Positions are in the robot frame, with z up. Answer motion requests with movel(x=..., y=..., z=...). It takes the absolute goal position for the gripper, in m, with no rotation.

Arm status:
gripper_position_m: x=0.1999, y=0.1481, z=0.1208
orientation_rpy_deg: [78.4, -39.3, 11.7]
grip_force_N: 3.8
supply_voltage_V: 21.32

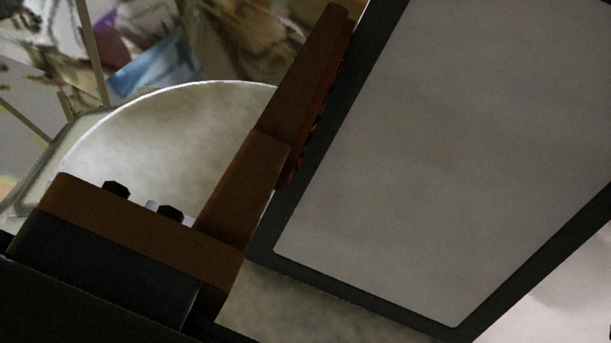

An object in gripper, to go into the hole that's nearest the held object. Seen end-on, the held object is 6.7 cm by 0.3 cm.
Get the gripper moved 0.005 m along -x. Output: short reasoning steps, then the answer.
Now at x=0.1999, y=0.1481, z=0.1208
Move by x=-0.0050, y=0.0000, z=0.0000
x: 0.1999 - 0.0050 = 0.1949
y: 0.1481 + 0.0000 = 0.1481
z: 0.1208 + 0.0000 = 0.1208
=> movel(x=0.1949, y=0.1481, z=0.1208)
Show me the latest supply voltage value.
21.32 V
